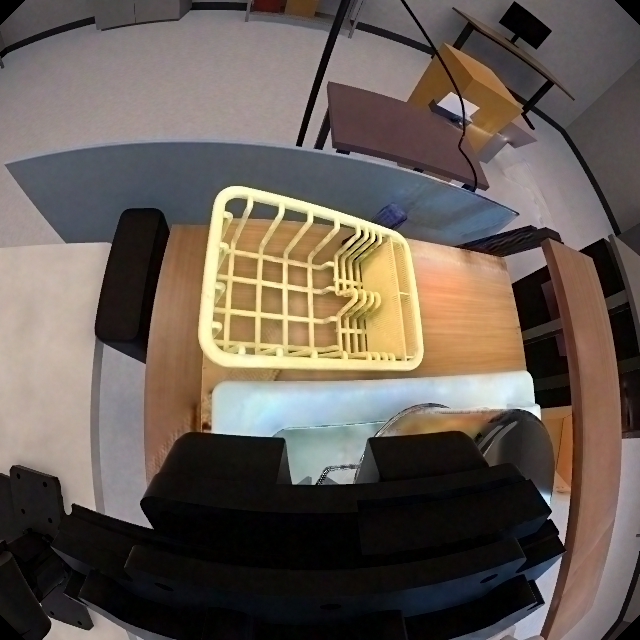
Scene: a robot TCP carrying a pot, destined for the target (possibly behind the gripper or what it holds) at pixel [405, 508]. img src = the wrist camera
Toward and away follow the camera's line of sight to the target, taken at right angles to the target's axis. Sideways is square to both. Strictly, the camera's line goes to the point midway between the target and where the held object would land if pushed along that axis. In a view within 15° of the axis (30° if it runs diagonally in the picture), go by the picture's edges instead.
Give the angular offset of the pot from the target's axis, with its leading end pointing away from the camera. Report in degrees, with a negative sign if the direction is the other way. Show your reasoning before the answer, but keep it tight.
Leading end at [423, 480]
10 mm back along its center line: [434, 484]
If it were straight, that would be at [432, 484]
The difference has a component of 1.7 px further from the camera
At about 1.33 px/mm, that's 1.7 / 1.33 = 1.3 mm
Its rear end leans asin(1.3 / 10) = 7° that way, so its leading end points nearer to the camera
=> -7
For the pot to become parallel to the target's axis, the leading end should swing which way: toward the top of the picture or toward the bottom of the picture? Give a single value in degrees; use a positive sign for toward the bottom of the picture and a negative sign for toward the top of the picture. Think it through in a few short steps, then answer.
Leading end at [423, 480]
10 mm back along its center line: [434, 484]
If it were straight, that would be at [432, 484]
The difference has a component of 0.0 px toward the bottom of the picture
At about 1.75 px/mm, that's 0.0 / 1.75 = 0.0 mm
Its rear end leans asin(0.0 / 10) = 0° that way
=> 0
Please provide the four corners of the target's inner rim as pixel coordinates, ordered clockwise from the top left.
[263, 425], [495, 404], [493, 546], [275, 607]
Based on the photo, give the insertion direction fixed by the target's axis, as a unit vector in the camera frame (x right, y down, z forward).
[-0.25, 0.28, 0.93]
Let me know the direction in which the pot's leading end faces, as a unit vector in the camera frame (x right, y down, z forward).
[-0.35, 0.21, 0.91]
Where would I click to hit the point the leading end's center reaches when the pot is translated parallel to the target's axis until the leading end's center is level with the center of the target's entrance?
[408, 476]
